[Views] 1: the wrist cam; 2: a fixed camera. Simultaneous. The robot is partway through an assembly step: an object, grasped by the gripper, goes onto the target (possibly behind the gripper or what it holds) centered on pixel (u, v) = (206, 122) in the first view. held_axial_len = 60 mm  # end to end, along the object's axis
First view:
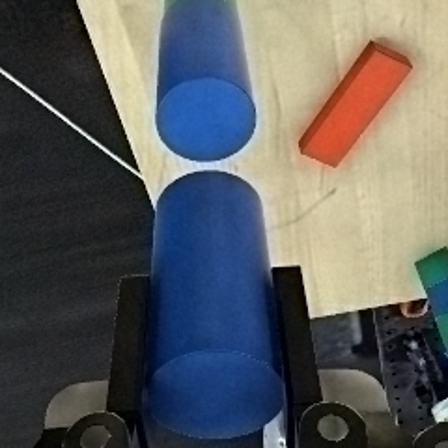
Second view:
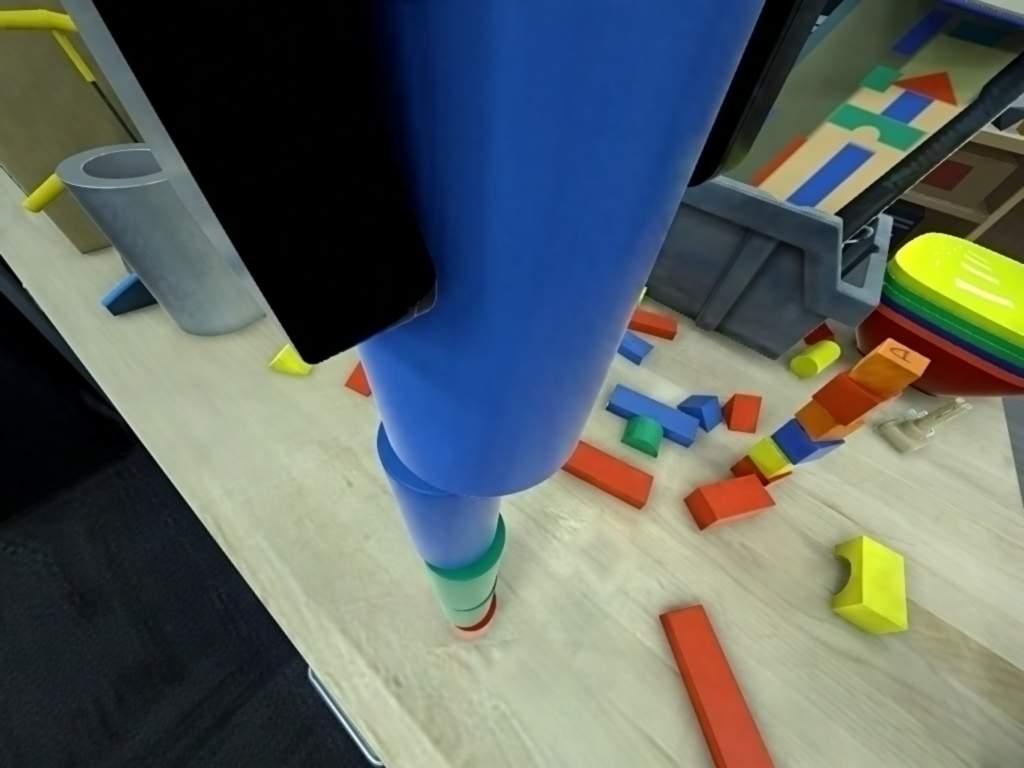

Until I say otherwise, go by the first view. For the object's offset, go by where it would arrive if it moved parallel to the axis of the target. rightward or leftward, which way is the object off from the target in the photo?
leftward

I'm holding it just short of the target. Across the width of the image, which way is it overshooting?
To the left.

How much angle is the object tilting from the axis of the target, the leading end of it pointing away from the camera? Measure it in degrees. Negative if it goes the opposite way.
1

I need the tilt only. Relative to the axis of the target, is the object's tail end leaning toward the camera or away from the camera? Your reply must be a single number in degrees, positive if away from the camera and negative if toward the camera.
-1

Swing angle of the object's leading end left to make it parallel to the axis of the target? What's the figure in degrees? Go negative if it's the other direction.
1

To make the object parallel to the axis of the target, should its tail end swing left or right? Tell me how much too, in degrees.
Right, 1°

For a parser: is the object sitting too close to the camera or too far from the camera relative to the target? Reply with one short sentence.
It is too far from the camera.

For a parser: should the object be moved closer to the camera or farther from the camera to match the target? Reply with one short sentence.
It should be moved closer to the camera.
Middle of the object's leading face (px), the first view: (209, 212)
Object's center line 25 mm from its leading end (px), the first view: (211, 277)
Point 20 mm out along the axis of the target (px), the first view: (208, 163)
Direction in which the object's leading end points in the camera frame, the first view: [-0.01, -0.59, 0.80]
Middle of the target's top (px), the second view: (446, 430)
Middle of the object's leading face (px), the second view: (486, 404)
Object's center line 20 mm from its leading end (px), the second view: (490, 295)
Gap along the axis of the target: 24.7 mm
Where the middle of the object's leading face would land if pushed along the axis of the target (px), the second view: (480, 476)
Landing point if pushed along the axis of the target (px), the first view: (205, 159)
